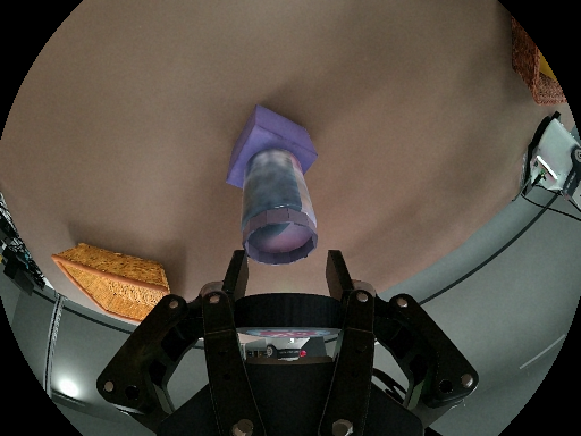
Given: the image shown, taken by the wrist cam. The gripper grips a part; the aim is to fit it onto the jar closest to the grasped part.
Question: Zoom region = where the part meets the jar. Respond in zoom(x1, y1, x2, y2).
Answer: zoom(180, 190, 360, 370)
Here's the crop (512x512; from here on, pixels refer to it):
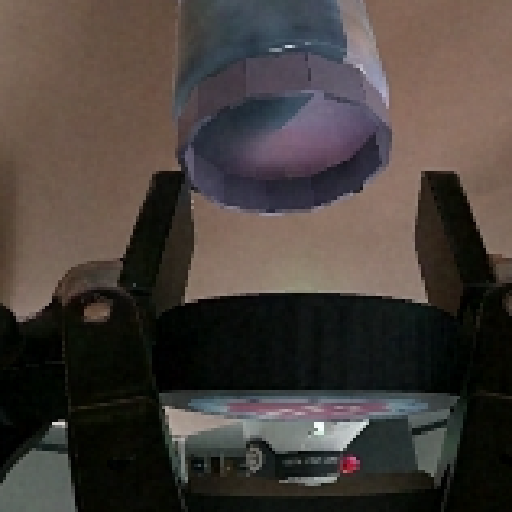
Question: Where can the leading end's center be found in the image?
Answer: [307, 334]
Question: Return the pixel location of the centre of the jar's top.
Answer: [287, 161]
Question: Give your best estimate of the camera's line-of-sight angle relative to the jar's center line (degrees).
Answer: 55°
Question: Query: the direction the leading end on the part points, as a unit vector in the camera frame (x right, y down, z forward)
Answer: [0.00, -0.79, 0.61]
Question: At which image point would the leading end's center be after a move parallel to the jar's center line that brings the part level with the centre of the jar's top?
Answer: [286, 154]
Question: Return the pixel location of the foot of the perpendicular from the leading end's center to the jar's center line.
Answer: [308, 338]
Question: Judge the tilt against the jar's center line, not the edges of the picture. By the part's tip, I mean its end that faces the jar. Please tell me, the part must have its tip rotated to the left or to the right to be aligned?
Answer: To the left.
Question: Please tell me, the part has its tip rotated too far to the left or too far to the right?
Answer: Too far to the right.
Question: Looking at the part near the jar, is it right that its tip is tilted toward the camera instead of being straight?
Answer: Yes
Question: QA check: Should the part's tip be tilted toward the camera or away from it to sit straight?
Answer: The tip should be tilted 4° away from the camera.
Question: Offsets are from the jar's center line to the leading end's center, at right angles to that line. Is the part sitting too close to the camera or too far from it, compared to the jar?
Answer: Too close
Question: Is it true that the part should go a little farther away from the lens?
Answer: Yes
